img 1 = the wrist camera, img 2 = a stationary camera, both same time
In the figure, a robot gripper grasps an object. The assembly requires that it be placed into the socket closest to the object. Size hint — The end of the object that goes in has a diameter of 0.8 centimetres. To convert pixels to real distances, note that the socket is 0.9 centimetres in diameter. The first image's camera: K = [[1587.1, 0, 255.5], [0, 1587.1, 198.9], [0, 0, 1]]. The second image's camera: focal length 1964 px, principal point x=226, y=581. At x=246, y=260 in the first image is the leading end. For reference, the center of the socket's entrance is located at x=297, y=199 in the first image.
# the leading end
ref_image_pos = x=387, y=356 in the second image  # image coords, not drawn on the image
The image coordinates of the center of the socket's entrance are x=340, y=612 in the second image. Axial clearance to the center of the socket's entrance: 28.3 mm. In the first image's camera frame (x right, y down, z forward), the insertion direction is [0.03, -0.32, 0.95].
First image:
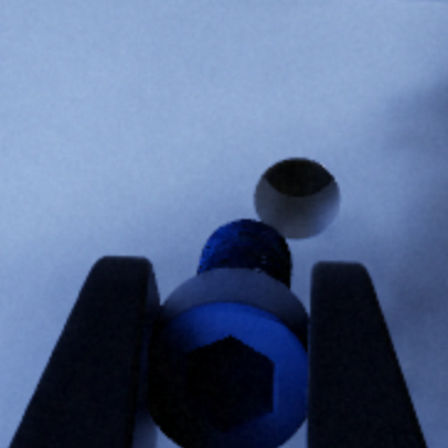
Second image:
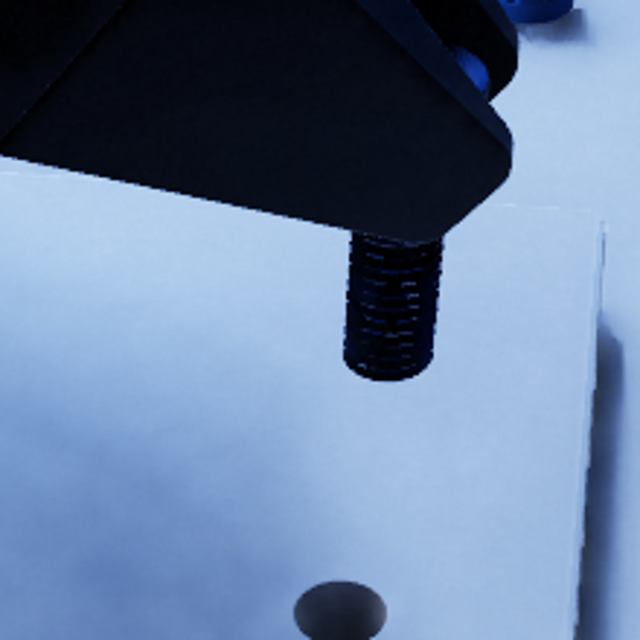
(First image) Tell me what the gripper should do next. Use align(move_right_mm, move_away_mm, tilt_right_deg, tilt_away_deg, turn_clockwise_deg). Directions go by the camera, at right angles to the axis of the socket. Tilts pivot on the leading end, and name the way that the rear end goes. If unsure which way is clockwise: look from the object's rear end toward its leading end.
align(4.5, 3.6, 1, 3, 0)
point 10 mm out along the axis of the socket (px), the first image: x=296, y=231
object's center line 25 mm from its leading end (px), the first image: x=230, y=367
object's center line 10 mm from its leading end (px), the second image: x=395, y=263
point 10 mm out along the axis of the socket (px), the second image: x=340, y=537
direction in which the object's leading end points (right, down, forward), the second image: [-0.01, 0.72, 0.69]
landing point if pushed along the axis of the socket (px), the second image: x=382, y=584
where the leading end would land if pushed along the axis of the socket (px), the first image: x=257, y=164
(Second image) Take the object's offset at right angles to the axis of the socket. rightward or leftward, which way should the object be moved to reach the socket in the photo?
leftward
